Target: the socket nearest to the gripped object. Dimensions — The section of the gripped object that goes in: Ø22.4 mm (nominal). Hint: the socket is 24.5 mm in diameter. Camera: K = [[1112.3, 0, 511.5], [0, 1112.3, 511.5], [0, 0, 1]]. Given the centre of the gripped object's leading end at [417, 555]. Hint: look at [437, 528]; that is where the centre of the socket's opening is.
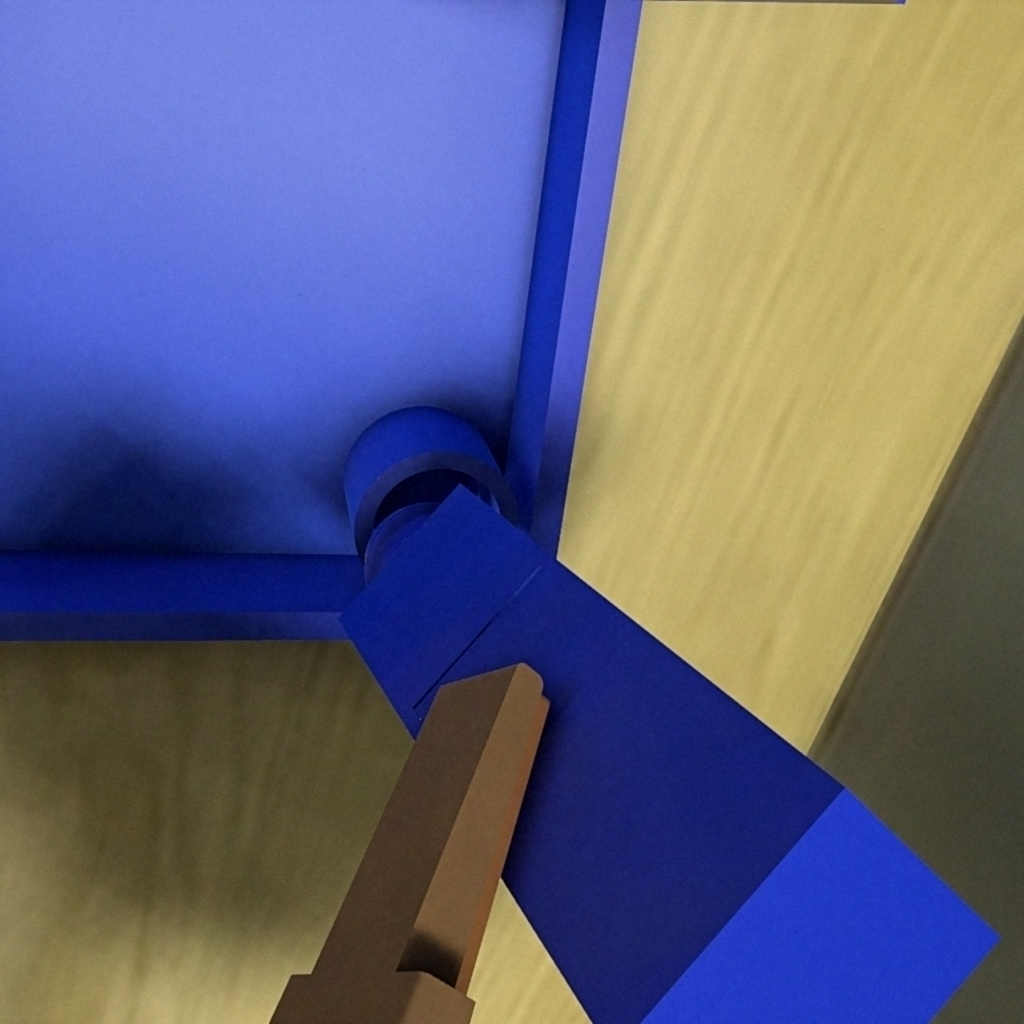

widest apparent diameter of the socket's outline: 129 px
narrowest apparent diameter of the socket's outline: 113 px
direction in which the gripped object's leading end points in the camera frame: [-0.37, -0.28, 0.89]
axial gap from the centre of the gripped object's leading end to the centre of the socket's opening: 0.0040 m
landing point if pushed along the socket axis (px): [414, 545]
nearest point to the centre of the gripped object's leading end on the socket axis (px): [440, 537]

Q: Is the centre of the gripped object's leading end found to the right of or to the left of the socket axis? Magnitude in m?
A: 0.0052 m left

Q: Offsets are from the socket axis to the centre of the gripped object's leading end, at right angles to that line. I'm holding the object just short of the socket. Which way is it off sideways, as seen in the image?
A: Left.

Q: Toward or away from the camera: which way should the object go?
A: Toward the camera

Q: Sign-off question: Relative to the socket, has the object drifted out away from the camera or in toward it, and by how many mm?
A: Out away from the camera, 1.9 mm

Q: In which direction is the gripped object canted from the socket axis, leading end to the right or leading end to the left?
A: left

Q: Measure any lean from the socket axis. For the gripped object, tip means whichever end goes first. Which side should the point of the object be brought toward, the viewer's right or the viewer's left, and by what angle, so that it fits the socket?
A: The viewer's right, 11°

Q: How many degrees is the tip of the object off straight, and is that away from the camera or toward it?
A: 4°, away from the camera

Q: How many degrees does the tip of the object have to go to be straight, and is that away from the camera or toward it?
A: 4°, toward the camera
